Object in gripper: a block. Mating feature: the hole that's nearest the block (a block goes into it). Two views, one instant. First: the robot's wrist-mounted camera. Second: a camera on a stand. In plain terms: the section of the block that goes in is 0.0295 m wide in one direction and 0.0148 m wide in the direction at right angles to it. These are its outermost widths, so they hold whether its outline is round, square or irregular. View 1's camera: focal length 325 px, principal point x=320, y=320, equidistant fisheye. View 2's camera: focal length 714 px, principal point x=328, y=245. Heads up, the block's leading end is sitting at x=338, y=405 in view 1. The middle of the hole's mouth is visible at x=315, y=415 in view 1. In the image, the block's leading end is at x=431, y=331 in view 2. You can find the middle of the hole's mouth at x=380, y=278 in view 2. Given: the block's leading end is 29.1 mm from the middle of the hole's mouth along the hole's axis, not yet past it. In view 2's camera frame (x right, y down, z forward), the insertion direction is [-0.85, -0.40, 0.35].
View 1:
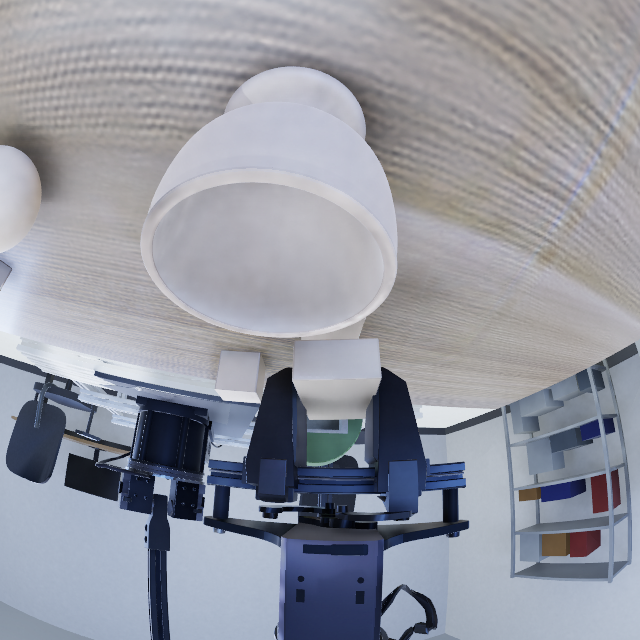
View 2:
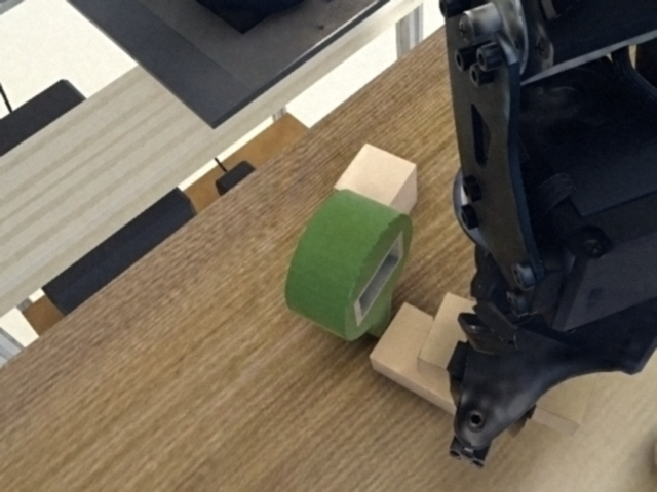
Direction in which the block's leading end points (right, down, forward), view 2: [-0.89, -0.33, 0.32]
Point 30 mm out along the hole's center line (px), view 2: x=447, y=310
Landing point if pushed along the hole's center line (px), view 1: x=334, y=417

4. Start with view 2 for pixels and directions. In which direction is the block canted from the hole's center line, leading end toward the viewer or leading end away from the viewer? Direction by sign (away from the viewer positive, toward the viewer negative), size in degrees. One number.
-2.1

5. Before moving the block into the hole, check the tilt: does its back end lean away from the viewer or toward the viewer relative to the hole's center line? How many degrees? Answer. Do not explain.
2.1° away

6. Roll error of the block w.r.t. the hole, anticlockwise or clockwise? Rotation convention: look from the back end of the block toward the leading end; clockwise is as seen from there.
Anticlockwise

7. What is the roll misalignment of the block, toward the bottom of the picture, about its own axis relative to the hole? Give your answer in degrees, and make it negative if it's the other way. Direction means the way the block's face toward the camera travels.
1.8

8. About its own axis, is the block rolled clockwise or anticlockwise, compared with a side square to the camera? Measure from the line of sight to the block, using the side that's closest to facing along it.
Clockwise

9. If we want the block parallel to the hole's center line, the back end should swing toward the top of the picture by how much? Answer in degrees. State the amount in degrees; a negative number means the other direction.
-4.7

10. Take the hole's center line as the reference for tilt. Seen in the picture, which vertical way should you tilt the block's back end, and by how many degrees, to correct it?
Down, 4.7°
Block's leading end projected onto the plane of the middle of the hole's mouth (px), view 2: x=365, y=299

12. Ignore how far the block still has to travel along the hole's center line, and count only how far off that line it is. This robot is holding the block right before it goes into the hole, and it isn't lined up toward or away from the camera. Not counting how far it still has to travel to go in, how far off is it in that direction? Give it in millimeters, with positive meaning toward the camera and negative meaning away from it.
+5.4 mm
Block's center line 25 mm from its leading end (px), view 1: x=337, y=390

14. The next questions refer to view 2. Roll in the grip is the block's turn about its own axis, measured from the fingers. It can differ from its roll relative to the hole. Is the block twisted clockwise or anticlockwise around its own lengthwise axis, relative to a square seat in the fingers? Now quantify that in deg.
1.5° anticlockwise
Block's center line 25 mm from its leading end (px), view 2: x=494, y=356
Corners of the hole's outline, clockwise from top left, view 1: x=289, y=401, x=341, y=403, x=341, y=430, x=288, y=427
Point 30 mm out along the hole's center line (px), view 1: x=315, y=402

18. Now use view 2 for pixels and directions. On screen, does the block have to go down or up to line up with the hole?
Up

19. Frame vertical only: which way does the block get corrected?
Toward the top

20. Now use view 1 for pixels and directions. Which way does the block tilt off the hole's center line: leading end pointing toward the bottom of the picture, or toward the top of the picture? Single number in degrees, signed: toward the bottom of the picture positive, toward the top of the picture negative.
0.2
